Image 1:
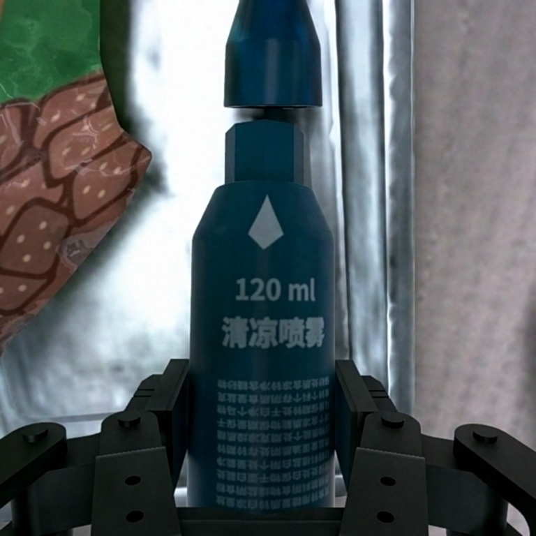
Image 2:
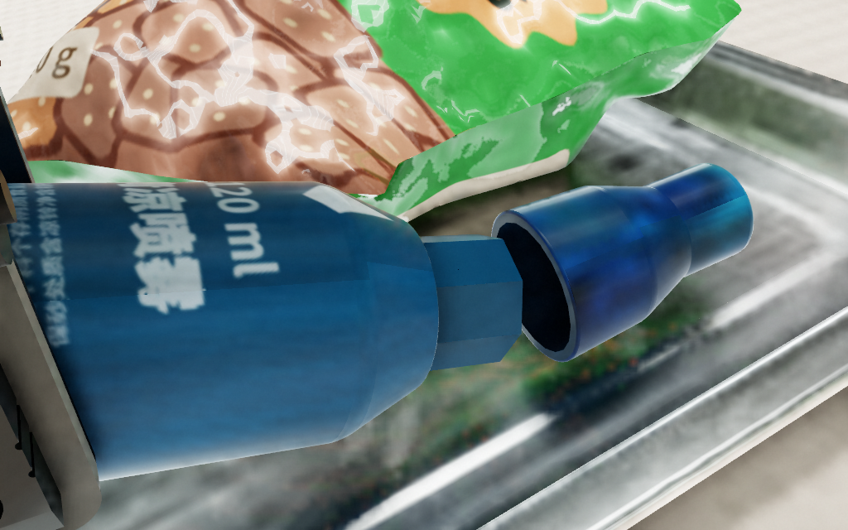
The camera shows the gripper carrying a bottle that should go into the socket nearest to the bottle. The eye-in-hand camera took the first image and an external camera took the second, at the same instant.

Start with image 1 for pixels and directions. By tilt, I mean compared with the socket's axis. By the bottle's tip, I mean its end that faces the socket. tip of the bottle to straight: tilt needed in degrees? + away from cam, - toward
-20°
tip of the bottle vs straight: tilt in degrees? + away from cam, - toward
+20°
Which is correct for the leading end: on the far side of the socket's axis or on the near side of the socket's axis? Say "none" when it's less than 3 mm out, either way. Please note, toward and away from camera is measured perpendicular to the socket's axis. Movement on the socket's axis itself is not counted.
none
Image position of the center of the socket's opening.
(272, 107)
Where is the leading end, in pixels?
(264, 133)
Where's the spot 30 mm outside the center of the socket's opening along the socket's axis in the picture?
(273, 207)
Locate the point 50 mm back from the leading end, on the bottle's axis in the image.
(262, 299)
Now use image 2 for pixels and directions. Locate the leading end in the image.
(488, 296)
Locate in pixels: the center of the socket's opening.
(530, 287)
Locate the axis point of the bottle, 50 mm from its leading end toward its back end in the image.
(207, 320)
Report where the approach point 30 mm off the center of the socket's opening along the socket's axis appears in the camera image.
(379, 351)
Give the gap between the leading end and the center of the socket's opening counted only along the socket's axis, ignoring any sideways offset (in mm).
7.5 mm
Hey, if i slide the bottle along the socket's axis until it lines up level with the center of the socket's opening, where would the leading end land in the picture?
(523, 281)
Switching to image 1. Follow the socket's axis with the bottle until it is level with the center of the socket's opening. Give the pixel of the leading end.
(264, 107)
